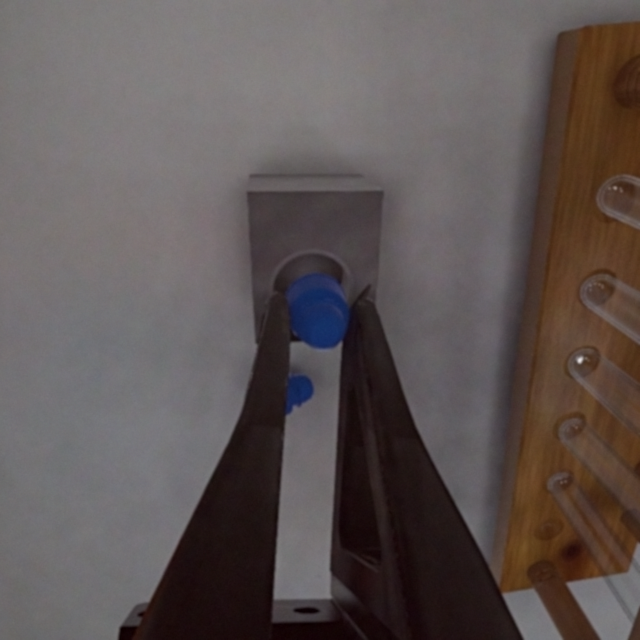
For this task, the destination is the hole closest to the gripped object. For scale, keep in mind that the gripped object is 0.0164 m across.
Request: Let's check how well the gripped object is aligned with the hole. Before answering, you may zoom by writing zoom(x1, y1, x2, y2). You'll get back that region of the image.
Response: zoom(220, 220, 370, 370)
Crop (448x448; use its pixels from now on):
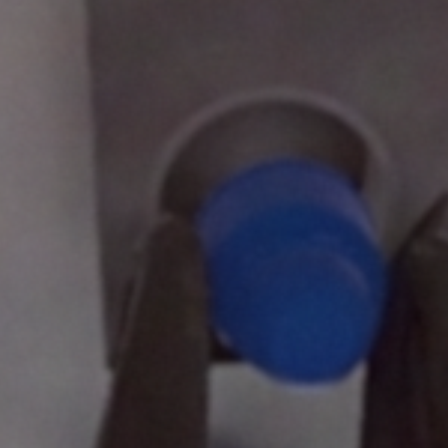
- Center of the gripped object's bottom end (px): [283, 246]
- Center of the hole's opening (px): [273, 210]
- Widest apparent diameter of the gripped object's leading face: 183 px
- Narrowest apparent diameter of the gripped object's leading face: 168 px
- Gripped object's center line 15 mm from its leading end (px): [304, 317]
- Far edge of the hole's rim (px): [300, 310]
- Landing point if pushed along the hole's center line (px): [279, 228]
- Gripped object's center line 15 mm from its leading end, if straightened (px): [303, 320]
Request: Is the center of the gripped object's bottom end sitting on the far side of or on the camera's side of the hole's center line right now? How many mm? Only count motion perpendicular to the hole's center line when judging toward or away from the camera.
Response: 1.9 mm to the far side
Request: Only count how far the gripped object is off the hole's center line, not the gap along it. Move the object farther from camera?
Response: No
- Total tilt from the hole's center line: 1°
